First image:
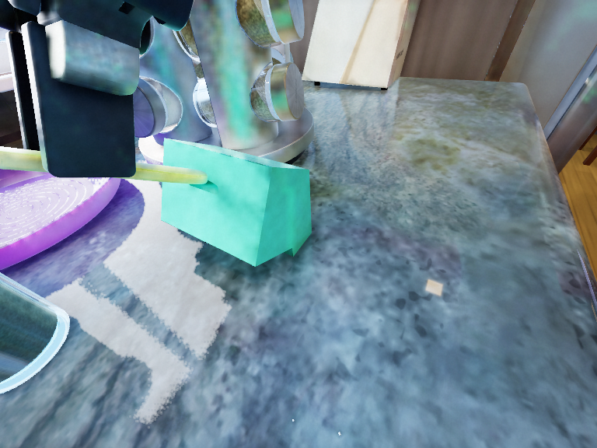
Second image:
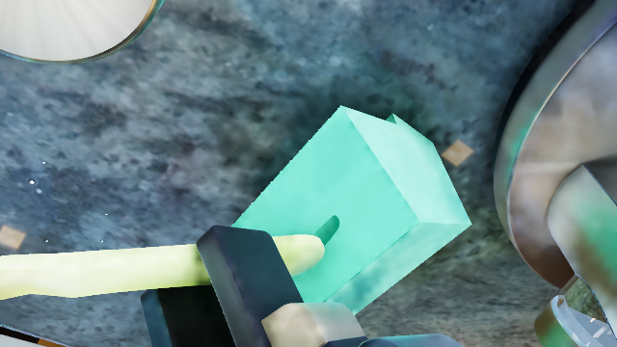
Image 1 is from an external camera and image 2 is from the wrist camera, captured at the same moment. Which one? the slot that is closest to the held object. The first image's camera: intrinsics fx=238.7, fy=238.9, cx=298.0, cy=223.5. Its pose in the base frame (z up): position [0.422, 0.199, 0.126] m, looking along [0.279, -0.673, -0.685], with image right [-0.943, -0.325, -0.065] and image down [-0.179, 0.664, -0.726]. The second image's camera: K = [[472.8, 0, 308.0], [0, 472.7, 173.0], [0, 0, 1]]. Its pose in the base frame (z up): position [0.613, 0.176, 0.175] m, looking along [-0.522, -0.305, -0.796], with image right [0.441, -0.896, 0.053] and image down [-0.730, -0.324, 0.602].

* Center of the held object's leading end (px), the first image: (203, 175)
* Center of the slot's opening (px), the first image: (202, 184)
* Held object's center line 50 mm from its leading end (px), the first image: (78, 164)
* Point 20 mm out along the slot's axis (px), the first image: (168, 185)
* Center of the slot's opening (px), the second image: (318, 240)
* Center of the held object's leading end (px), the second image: (314, 257)
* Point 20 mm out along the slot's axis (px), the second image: (278, 240)
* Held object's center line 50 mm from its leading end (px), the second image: (200, 268)
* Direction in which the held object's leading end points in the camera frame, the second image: [0.60, 0.08, 0.79]
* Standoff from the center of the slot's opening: 2.9 mm
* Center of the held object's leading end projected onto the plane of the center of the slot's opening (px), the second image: (320, 257)
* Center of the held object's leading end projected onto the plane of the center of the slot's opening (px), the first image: (207, 175)

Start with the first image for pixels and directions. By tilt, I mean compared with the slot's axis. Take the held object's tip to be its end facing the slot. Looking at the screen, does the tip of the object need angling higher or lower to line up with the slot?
Higher

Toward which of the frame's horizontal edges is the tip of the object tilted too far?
Toward the bottom edge

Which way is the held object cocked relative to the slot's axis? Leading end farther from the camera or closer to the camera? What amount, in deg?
Closer, 2 deg

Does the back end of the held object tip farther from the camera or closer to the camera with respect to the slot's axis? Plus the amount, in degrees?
Farther, 2 deg

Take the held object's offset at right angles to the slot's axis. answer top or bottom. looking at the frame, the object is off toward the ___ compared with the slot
top

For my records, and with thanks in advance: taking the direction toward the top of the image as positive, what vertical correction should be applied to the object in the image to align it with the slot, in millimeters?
-4.4 mm

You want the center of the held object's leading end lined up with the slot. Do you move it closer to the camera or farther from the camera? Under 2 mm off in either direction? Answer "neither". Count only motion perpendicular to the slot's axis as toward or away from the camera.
Farther

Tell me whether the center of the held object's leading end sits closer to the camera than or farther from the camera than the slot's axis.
Closer

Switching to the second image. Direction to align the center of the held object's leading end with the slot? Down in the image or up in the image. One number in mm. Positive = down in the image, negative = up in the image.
-5.9

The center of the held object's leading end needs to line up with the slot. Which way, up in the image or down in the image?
Up
